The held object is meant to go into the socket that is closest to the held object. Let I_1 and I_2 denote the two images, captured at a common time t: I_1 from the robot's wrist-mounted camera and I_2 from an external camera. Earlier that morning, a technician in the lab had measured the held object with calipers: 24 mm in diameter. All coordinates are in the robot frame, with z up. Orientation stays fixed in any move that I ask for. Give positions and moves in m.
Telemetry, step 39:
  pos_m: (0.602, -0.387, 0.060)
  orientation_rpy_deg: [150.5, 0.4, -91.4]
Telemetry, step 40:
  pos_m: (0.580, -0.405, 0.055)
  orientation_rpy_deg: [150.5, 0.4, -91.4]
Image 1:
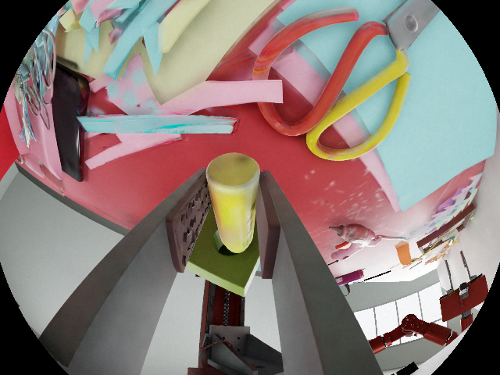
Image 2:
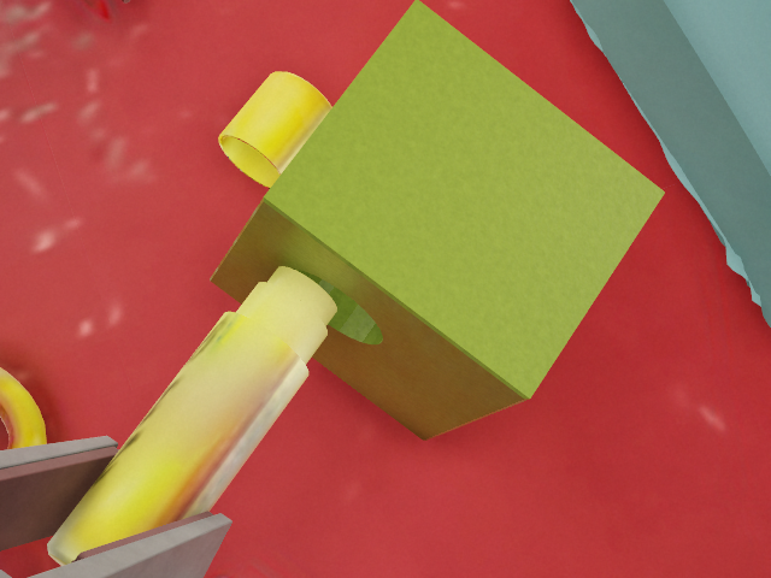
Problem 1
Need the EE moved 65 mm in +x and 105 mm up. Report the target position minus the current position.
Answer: (0.065, 0.000, 0.105)
